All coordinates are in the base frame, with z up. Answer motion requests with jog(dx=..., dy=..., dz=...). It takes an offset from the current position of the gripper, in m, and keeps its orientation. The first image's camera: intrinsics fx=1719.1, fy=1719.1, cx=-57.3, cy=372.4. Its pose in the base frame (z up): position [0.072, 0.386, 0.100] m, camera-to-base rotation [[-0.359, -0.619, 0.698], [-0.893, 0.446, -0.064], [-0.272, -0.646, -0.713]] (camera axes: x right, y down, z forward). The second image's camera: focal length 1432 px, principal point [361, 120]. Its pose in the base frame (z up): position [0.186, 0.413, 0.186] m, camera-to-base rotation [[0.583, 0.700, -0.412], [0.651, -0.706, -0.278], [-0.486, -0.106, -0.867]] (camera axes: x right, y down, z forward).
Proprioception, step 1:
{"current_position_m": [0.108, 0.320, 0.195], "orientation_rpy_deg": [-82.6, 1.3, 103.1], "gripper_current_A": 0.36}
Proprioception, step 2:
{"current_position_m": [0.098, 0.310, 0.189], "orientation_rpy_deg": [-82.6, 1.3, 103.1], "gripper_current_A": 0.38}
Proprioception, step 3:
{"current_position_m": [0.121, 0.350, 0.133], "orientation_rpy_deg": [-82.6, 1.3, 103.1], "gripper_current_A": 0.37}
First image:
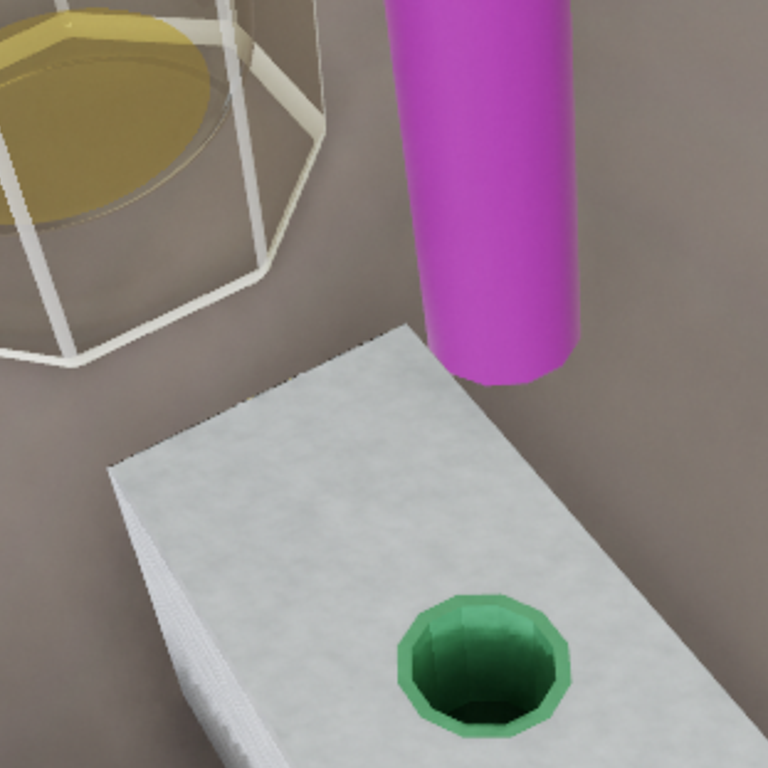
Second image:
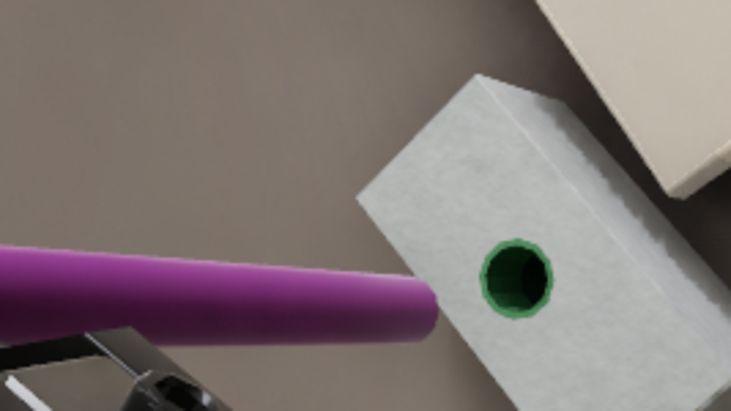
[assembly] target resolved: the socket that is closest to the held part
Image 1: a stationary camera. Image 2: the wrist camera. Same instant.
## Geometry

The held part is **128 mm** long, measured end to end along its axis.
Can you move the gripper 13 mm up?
jog(dx=0.000, dy=0.000, dz=0.013)
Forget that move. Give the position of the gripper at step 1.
[0.108, 0.320, 0.195]
